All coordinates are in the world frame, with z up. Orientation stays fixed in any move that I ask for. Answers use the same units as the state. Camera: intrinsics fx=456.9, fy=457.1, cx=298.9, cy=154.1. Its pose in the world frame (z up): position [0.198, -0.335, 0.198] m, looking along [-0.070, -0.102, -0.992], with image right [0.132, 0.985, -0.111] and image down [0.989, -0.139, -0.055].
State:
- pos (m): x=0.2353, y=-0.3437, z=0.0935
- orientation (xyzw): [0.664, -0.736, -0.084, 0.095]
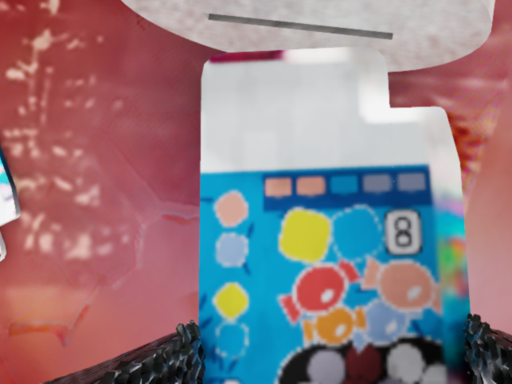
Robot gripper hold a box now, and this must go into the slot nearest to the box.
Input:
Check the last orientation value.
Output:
[0.664, -0.736, -0.084, 0.095]
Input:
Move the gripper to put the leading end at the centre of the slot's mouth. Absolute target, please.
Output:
x=0.2293, y=-0.3418, z=0.0932
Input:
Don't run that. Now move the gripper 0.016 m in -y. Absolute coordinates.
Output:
x=0.2353, y=-0.3597, z=0.0935
